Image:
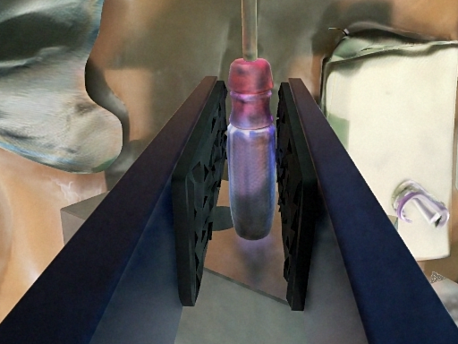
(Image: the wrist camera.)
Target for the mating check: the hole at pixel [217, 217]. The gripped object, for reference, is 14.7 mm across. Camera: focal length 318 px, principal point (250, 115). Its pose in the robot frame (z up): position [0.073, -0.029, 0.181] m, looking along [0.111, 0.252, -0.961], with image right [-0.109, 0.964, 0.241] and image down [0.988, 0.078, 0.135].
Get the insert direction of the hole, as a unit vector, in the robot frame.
[0.99, 0.14, 0.00]
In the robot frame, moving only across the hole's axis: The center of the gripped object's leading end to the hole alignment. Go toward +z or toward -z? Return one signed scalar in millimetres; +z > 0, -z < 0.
-15.3
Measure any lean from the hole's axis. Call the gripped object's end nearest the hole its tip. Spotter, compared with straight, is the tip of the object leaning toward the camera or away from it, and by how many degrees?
Away from the camera, 13.0°
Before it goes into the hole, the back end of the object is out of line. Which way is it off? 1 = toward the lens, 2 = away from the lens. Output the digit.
1
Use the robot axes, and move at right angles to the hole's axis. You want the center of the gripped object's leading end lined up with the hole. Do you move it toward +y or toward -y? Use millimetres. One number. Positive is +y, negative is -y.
-9.9
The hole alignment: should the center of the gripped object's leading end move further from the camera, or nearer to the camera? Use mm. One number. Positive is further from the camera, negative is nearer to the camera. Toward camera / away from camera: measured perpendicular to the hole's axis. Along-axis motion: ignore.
+13.3
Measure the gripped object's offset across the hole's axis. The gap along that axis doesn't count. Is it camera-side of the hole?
Yes.
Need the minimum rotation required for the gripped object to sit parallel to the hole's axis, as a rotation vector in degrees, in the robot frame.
[2, -13, -3]
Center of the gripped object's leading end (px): (253, 229)
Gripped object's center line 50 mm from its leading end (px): (250, 85)
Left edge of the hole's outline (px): (189, 219)
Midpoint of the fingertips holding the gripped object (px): (251, 121)
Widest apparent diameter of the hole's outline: 54 px
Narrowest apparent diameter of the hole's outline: 24 px
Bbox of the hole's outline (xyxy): [190, 206, 243, 231]
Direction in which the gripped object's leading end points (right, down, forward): [0.02, 0.93, 0.36]
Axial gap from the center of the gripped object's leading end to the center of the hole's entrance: 1.4 mm
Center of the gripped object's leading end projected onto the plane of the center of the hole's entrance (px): (253, 233)
